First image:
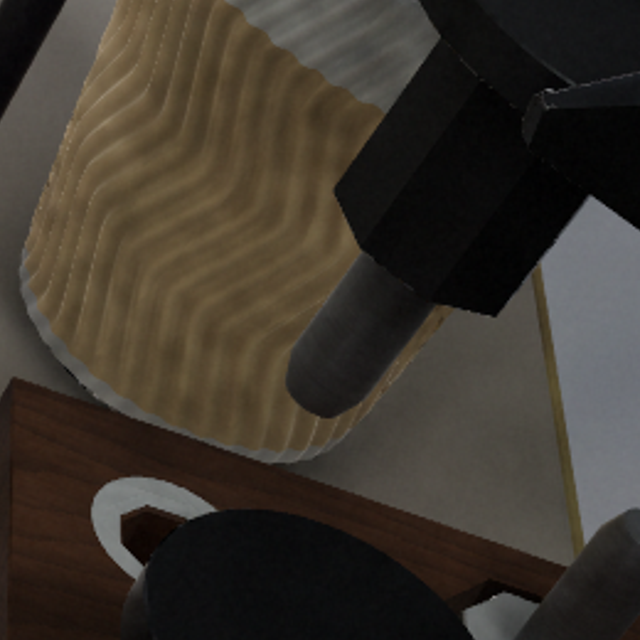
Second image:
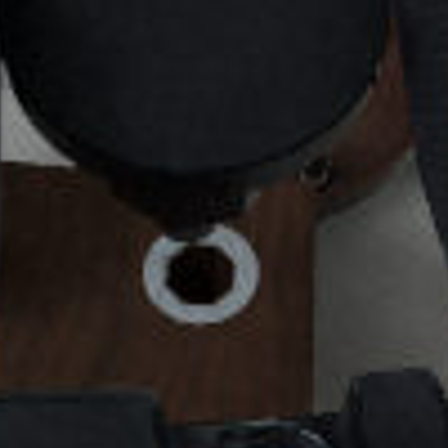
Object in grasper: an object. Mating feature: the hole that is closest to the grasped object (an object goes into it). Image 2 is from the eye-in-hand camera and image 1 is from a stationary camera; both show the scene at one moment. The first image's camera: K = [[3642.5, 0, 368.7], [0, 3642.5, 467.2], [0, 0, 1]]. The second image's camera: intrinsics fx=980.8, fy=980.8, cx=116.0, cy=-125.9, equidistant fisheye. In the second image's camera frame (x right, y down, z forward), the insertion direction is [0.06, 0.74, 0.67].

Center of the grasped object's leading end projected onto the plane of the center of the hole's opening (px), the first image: (206, 563)
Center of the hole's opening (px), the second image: (200, 271)
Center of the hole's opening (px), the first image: (171, 539)
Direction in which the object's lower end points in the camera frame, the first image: [-0.52, 0.68, 0.51]

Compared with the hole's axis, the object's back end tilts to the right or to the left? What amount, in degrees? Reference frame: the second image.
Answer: Right, 1°
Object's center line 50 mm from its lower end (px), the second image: (191, 37)

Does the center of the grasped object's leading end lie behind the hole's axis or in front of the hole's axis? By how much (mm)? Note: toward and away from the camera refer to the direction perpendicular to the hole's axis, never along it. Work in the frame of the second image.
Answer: In front, 4.3 mm

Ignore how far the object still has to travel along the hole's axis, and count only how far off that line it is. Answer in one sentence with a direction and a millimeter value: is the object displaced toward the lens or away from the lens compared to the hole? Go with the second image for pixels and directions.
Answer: It is displaced 4.3 mm toward the lens.
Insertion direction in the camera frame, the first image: [-0.45, 0.70, 0.56]
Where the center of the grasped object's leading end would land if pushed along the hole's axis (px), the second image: (186, 293)
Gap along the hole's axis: 27.3 mm
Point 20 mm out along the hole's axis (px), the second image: (202, 219)
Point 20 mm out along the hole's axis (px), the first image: (246, 417)

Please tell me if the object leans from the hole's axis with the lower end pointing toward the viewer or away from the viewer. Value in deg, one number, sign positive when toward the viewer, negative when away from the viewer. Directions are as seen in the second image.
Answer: -4

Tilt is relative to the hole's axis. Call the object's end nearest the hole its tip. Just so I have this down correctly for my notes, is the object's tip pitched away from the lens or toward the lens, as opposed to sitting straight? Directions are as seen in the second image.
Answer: Away
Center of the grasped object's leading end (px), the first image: (312, 396)
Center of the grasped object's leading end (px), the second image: (186, 222)

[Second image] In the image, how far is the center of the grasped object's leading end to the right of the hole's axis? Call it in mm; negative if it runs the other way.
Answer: -2.5

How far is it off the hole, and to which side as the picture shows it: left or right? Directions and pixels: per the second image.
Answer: 2.5 mm to the left

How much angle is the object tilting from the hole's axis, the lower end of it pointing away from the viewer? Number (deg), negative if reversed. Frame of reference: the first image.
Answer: -3
